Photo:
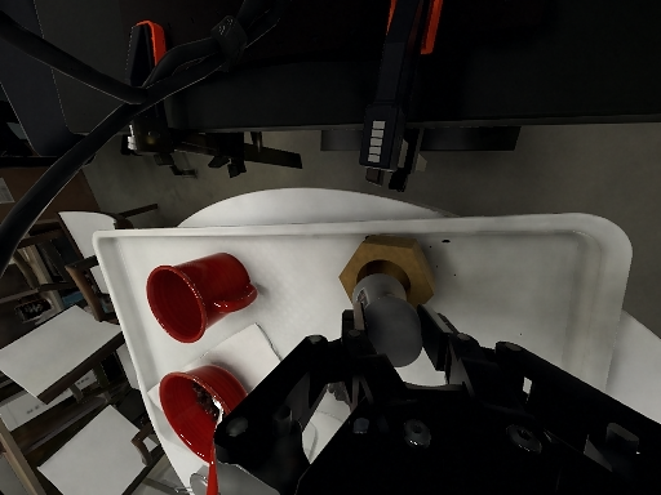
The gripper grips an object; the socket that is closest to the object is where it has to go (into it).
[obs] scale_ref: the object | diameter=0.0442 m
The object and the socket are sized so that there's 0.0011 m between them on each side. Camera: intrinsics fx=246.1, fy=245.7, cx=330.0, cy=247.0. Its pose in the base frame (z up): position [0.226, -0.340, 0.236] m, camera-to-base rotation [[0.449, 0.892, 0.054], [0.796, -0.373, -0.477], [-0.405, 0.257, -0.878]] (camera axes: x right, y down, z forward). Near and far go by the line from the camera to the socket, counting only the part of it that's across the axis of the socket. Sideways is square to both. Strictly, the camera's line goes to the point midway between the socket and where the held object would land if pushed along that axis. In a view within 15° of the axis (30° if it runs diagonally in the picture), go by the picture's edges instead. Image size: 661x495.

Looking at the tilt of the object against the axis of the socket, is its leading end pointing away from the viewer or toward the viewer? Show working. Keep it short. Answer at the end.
Leading end at [378, 298]
50 mm back along its center line: [390, 328]
If it were straight, that would be at [360, 332]
The difference has a component of 15.2 px toward the viewer
At about 1.28 px/mm, that's 15.2 / 1.28 = 11.9 mm
Its rear end leans asin(11.9 / 50) = 14° that way, so its leading end points away from the viewer
Answer: away
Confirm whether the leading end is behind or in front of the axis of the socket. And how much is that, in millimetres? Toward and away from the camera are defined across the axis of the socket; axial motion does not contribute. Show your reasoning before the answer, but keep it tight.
Leading end at [378, 298], socket at [382, 285]
Gap along the axis ≈ 9.6 mm
Pushed straight in, it lands at [381, 293]
Its miss has a component of 8.0 px away from the viewer
Scale that way ≈ 1.03 px/mm
Offset = 8.0 / 1.03 = 7.8 mm
Answer: behind, 7.8 mm
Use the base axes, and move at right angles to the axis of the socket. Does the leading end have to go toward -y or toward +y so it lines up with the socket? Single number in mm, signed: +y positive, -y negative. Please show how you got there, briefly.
Move to the right ≈ -2.5 mm, along [0.78, 0.63, 0.00]
Move away from the viewer ≈ -7.8 mm, along [0.63, -0.78, 0.00]
y: -2.5 × 0.63 + -7.8 × -0.78 = 4.5 mm
Answer: 4.5
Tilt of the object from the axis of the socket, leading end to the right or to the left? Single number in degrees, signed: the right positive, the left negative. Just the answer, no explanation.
-17
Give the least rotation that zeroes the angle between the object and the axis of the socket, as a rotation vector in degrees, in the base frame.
[22, -5, 0]
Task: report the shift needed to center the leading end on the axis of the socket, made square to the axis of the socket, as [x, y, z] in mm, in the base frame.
[-6.8, 4.5, 0.0]
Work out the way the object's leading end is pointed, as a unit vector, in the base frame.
[-0.08, -0.37, -0.92]
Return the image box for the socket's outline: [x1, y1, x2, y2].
[356, 259, 410, 310]
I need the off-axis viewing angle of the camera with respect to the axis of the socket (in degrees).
27°
